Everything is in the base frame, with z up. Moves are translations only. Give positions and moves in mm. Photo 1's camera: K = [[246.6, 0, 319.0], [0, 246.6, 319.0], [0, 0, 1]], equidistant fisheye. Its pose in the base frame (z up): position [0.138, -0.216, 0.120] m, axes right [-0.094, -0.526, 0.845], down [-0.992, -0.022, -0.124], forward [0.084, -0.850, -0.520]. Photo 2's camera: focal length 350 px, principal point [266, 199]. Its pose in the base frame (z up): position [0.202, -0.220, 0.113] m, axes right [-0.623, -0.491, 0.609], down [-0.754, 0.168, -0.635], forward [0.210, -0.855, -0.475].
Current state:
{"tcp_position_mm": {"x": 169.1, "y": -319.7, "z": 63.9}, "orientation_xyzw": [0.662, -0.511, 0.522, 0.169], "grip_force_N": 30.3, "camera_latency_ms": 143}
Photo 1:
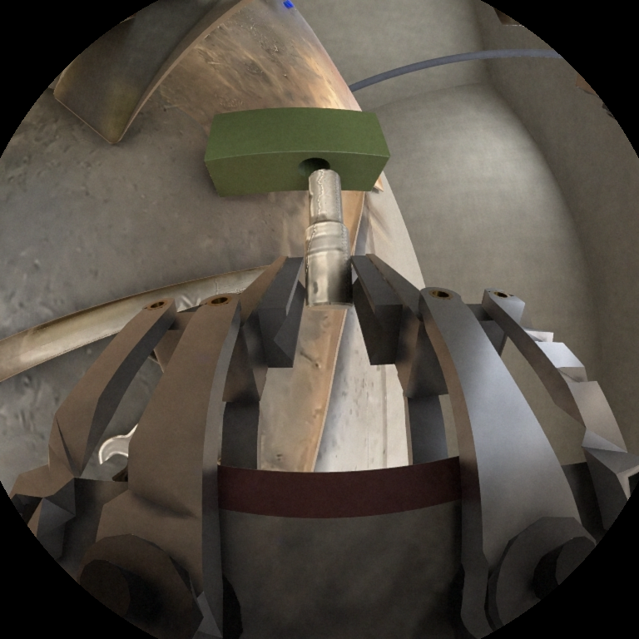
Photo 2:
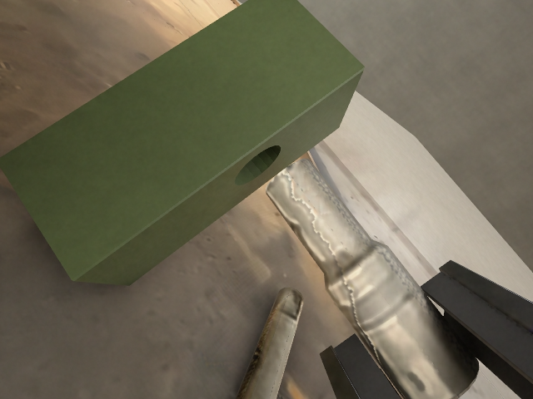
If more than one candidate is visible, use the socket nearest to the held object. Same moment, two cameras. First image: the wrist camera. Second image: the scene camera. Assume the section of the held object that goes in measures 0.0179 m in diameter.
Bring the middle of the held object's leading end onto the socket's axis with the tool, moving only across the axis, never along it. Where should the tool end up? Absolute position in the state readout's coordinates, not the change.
{"x": 169.1, "y": -316.9, "z": 59.5}
